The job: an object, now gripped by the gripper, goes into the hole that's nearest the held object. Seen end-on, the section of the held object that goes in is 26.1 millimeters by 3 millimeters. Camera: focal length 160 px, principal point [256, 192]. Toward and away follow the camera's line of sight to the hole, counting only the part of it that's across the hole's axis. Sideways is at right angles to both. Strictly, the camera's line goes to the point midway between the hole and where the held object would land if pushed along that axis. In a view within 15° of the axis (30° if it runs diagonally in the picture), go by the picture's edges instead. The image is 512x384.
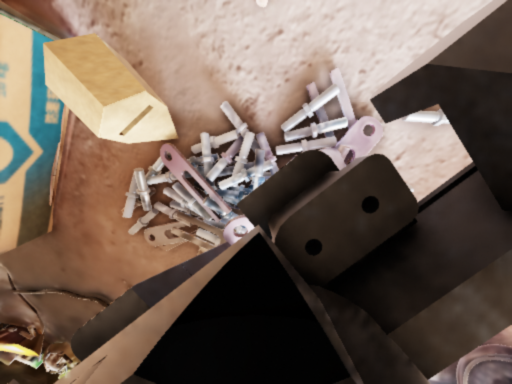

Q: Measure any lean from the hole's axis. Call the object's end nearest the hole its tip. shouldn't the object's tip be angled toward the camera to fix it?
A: no
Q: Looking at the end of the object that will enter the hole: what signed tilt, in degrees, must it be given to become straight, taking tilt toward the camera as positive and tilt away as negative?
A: -14°
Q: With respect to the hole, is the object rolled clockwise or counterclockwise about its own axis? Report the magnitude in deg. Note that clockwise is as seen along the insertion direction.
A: 9° counterclockwise
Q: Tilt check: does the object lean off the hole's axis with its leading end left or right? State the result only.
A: left
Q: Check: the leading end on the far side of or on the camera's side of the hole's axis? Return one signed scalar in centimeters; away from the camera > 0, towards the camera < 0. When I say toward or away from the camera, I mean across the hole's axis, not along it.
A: -1.35
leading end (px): [230, 220]
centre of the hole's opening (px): [136, 120]
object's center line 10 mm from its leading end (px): [240, 230]
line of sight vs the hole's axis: 59°
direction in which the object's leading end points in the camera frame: [-0.61, -0.70, -0.38]
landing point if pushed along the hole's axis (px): [126, 108]
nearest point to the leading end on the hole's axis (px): [227, 219]
